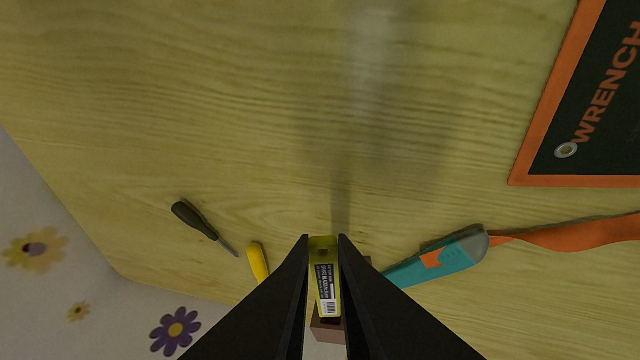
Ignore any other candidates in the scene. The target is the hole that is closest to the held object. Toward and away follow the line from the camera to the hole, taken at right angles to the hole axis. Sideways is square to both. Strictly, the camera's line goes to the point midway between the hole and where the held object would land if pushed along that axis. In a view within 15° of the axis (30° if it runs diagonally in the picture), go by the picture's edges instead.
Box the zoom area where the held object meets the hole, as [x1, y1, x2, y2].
[260, 260, 360, 360]
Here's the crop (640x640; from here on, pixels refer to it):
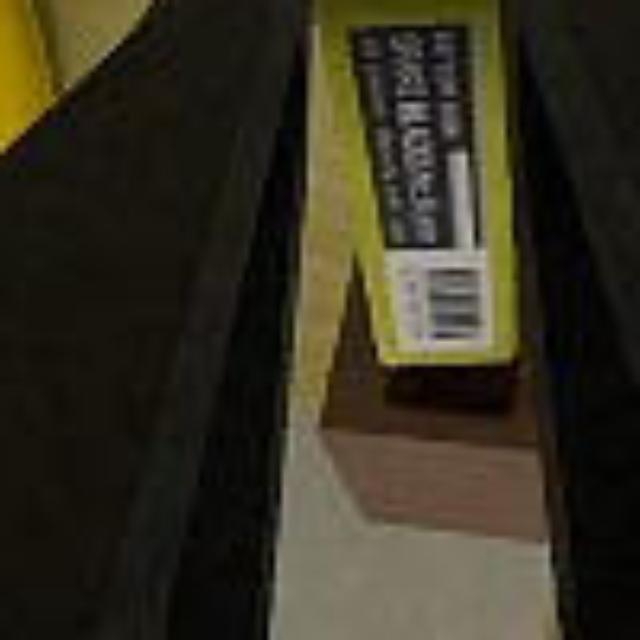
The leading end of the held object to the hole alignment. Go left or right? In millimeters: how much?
1.5 mm left
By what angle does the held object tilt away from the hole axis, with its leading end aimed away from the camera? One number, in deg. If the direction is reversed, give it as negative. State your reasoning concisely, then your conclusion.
Leading end at (446, 330)
50 mm back along its center line: (429, 162)
If it were straight, that would be at (346, 81)
The difference has a component of 98.4 px toward the camera
At about 8.23 px/mm, that's 98.4 / 8.23 = 12.0 mm
Its rear end leans asin(12.0 / 50) = 14° that way, so its leading end points away from the camera
Final answer: 14
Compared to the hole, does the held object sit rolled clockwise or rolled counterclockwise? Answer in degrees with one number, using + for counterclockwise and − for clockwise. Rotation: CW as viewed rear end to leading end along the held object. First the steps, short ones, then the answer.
Across its leading end, its midline runs from (379, 333) to (513, 327)
Matched to the hole, that would run from (380, 318) to (513, 341)
So it's rolled about 11° counterclockwise
Final answer: 11
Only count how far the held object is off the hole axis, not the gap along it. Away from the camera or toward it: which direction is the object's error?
Toward the camera.
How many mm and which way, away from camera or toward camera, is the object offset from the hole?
4.8 mm toward the camera.
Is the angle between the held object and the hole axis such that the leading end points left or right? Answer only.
left
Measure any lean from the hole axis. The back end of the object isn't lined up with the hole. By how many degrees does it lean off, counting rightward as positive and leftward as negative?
+5°
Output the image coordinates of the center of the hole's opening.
(452, 376)
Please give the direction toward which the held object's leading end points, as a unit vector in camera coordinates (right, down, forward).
[0.07, 0.74, 0.67]
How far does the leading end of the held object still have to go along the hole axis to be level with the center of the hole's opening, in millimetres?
18.4 mm
